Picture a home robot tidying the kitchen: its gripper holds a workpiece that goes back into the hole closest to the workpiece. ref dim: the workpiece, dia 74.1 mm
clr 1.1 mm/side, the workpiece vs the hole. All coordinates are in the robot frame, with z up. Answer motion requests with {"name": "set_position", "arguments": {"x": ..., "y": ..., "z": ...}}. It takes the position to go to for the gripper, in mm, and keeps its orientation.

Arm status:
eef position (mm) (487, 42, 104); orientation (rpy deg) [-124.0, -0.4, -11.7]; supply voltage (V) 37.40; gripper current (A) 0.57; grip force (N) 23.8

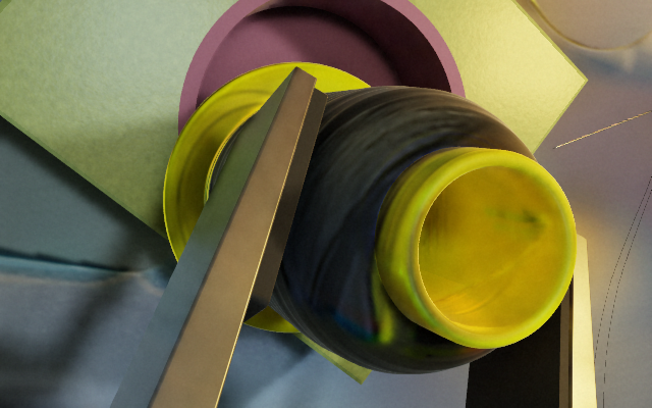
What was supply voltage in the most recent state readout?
37.40 V
